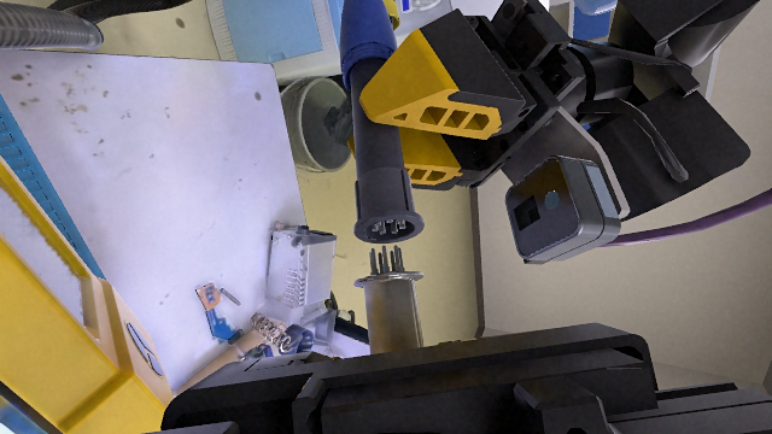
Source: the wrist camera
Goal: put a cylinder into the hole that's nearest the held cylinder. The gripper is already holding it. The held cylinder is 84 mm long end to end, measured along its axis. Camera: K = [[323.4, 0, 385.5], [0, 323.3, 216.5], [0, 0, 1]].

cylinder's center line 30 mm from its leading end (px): [393, 322]
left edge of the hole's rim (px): [364, 233]
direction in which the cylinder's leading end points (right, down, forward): [-0.12, -0.94, 0.33]
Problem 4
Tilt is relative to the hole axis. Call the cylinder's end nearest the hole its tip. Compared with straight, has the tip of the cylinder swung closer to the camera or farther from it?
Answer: closer
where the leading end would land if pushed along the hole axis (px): [383, 234]
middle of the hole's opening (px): [389, 230]
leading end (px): [384, 248]
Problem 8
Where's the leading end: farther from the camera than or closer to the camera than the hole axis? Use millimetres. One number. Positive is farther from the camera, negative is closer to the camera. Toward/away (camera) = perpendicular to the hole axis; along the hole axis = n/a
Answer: 3.6
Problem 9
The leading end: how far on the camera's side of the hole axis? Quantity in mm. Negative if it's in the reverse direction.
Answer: -3.6
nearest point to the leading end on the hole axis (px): [391, 245]
